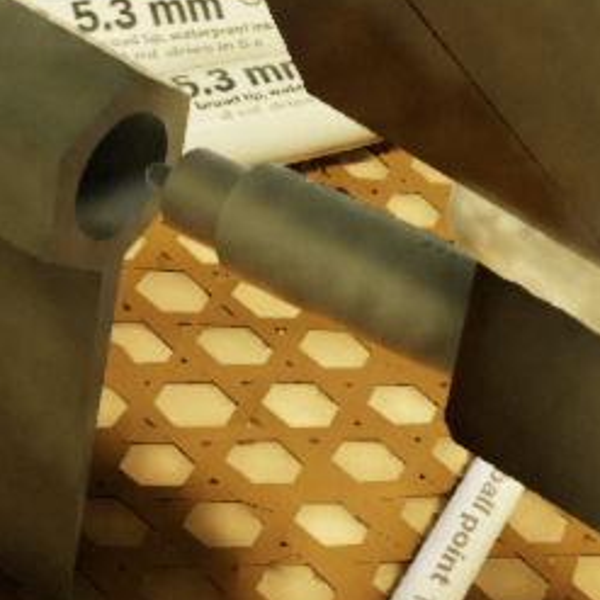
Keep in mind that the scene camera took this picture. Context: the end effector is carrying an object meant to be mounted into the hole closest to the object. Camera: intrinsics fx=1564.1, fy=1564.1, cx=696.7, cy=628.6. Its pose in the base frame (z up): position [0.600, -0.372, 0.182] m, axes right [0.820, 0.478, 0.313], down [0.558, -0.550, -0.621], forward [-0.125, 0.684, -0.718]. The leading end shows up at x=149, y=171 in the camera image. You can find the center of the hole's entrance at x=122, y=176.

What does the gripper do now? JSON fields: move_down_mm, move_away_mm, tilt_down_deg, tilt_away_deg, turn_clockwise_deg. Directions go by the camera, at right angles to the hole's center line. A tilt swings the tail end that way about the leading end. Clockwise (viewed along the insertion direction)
{"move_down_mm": 1.9, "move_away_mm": 1.5, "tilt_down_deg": 3, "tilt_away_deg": 9, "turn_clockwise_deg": 0}
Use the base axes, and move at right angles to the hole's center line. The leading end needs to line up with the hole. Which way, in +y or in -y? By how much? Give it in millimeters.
-y, 0.1 mm
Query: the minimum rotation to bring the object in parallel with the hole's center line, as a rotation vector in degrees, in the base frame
[-1, 9, 5]
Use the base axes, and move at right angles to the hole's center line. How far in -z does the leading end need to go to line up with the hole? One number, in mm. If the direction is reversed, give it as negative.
+2.4
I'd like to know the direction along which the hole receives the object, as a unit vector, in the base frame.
[-0.99, -0.10, 0.00]
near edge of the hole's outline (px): x=88, y=158
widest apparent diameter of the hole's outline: 141 px
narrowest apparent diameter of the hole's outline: 73 px
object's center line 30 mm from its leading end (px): x=392, y=287
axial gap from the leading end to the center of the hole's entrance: 3.0 mm
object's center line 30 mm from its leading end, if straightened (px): x=401, y=314
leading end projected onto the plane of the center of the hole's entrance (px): x=124, y=156
